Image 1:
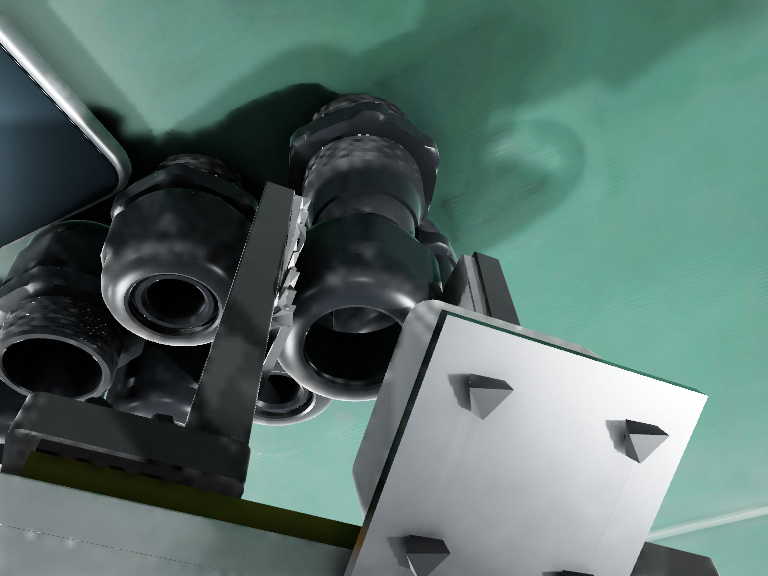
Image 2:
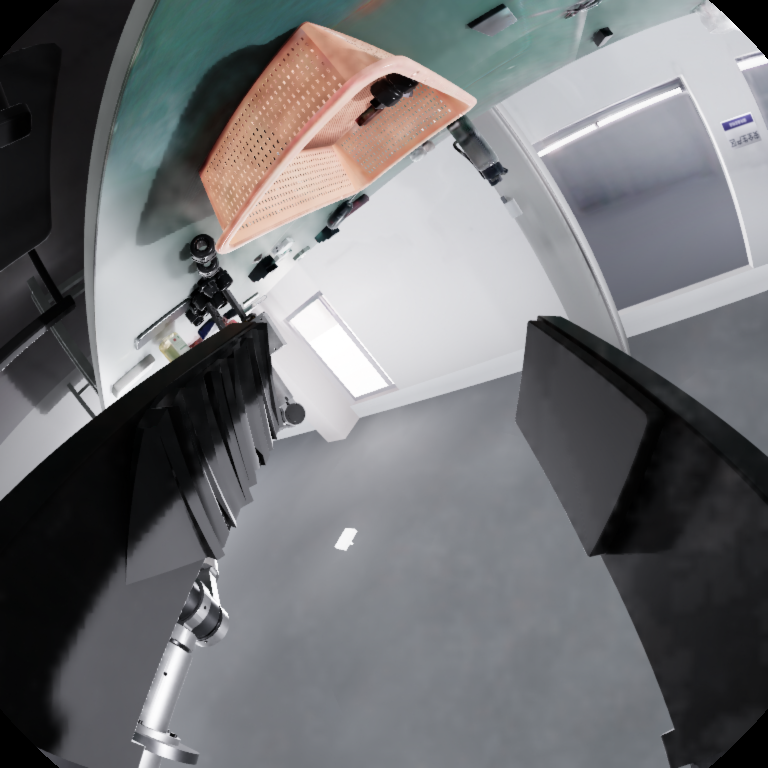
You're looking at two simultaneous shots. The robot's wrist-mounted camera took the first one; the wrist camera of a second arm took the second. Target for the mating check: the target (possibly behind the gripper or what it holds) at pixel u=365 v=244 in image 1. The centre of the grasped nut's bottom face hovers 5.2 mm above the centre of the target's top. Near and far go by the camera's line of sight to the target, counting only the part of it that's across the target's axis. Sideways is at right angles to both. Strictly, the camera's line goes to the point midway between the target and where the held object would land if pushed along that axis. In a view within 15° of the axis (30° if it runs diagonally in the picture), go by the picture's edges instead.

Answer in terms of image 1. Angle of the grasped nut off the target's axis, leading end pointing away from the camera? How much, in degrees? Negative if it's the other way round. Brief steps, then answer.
If it were straight, the grasped nut would be seen about 44° from end-on
It's seen about 35° from end-on
Its tail end leans 44 - 35 = 9° towards the camera, so its leading end points away from the camera
Final answer: 9
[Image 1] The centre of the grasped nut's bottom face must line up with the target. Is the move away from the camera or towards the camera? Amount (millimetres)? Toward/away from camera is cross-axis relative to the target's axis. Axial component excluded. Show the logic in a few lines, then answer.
Image 1: leading end at (356, 280), target at (365, 244)
Image 2: leading end at (217, 295), target at (214, 294)
Let g be the gap along the axis, d the offset away from image 1's camera, and s the offset to the right in image 1
s ≈ -2.9 mm
In image 1 it looks 8.6 mm out along the axis: 0.65 g + 0.76 d + 0.01 s = 8.6
In image 2 it looks 6.4 mm out along the axis: 0.98 g + 0.14 d - 0.11 s = 6.4
Solving: g = 5.2 mm, d = 6.9 mm
Final answer: 6.9 mm towards
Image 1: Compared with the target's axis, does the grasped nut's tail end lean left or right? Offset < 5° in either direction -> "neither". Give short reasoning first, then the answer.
Leading end at (356, 280)
20 mm back along its center line: (356, 331)
If it were straight, that would be at (358, 340)
The difference has a component of 2.2 px left
At about 4.41 px/mm, that's 2.2 / 4.41 = 0.5 mm
Its tail end leans asin(0.5 / 20) = 1° that way, so its leading end points right
Final answer: neither
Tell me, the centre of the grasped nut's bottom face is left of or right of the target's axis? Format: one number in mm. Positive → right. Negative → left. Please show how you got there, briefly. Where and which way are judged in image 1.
Leading end at (356, 280), target at (365, 244)
Gap along the axis ≈ 5.2 mm
Pushed straight on, it lands at (355, 266)
Its miss has a component of 11.4 px left
Scale that way ≈ 3.99 px/mm
Offset = 11.4 / 3.99 = 2.9 mm
Final answer: -2.9
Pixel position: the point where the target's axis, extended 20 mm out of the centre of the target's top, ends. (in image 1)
(369, 302)
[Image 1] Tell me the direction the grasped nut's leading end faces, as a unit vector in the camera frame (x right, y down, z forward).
[-0.03, -0.58, 0.81]
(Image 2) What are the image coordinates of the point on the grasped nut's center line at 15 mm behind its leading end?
(220, 301)
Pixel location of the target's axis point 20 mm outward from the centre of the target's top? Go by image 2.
(220, 301)
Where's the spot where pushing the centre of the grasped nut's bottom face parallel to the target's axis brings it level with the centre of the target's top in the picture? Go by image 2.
(215, 294)
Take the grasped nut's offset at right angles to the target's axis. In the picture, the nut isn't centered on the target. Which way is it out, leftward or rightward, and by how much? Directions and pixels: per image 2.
Rightward, 1.9 mm
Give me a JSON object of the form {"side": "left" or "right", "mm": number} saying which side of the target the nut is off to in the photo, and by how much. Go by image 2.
{"side": "right", "mm": 1.9}
